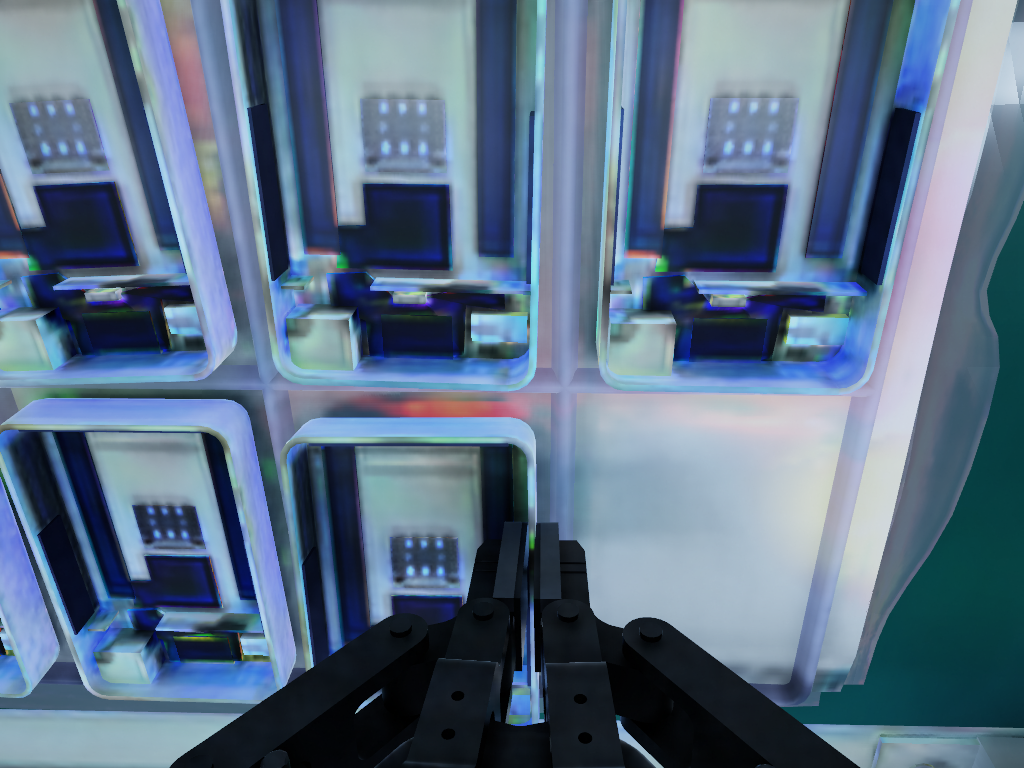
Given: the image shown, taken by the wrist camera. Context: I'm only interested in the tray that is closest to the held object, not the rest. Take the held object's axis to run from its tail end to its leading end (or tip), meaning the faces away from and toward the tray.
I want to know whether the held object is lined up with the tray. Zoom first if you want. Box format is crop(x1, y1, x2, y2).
crop(110, 218, 660, 768)
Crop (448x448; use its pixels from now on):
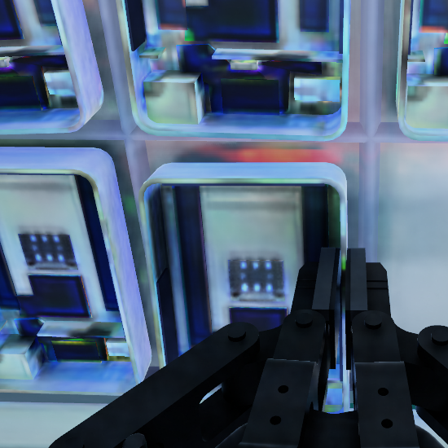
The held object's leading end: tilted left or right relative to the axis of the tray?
Right
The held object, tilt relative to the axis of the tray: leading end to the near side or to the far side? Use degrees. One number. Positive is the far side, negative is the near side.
9
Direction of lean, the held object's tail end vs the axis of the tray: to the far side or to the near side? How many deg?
Near side, 9°
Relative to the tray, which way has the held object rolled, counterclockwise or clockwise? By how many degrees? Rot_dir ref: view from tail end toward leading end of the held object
Counterclockwise, 1°
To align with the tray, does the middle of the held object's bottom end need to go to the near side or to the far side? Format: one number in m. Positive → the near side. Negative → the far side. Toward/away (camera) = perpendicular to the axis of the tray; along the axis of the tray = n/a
0.0003
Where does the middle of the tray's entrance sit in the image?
(259, 277)
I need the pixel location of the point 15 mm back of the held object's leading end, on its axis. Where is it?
(251, 316)
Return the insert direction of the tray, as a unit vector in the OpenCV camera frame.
[0.05, -0.44, 0.90]
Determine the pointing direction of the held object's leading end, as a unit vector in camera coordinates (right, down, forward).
[0.06, -0.29, 0.95]
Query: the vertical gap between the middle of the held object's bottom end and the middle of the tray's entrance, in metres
0.0086 m
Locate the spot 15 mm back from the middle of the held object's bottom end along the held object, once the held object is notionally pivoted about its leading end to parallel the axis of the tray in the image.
(251, 322)
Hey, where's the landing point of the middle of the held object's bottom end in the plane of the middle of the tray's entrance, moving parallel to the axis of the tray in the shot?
(261, 278)
